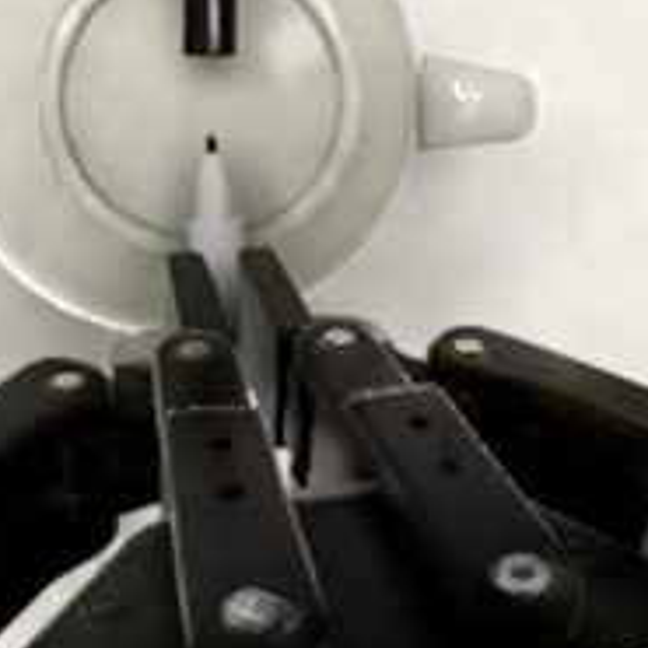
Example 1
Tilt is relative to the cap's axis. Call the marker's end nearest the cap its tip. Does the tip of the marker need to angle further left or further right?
Further right
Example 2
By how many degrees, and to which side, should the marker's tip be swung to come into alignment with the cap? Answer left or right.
4 degrees, right
